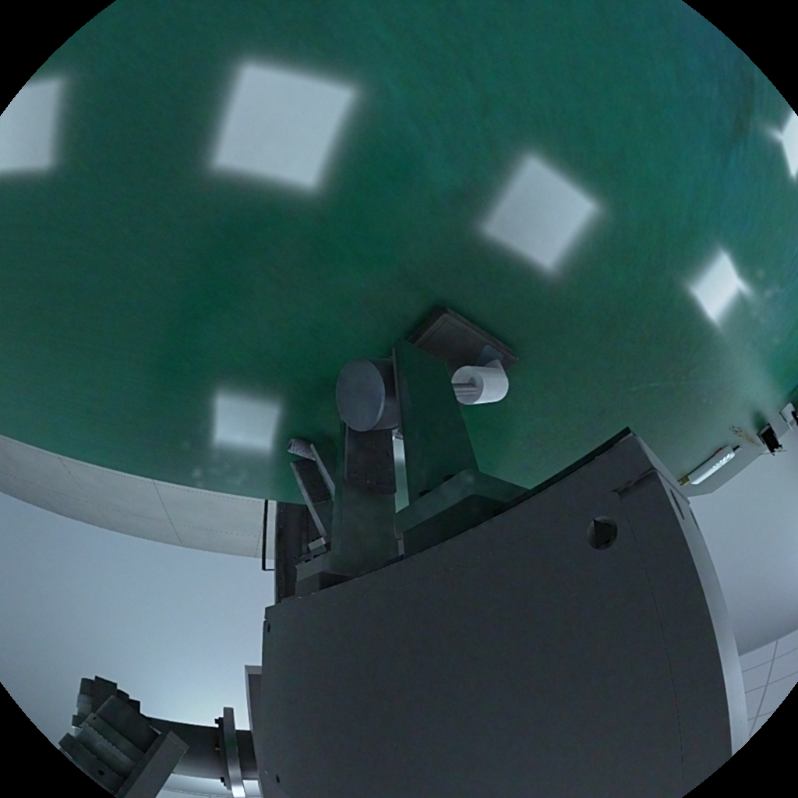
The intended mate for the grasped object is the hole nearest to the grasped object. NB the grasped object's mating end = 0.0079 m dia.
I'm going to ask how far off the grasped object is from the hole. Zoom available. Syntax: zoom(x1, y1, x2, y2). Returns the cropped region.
zoom(420, 360, 520, 460)
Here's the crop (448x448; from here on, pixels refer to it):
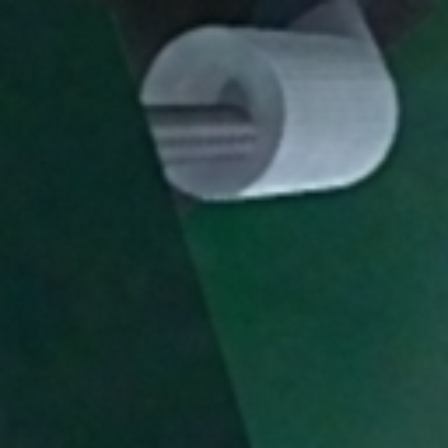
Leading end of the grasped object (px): (230, 132)
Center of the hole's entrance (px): (211, 113)
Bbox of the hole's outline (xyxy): [170, 64, 253, 161]
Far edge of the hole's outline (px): (169, 114)
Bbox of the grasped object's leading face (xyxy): [204, 103, 256, 162]
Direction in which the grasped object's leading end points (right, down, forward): [0.66, -0.04, 0.75]
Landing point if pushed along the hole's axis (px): (231, 132)
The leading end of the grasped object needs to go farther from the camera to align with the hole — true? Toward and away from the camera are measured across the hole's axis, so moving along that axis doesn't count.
Yes
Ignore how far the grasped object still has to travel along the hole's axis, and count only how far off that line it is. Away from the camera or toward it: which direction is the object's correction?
Away from the camera.
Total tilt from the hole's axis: 1°
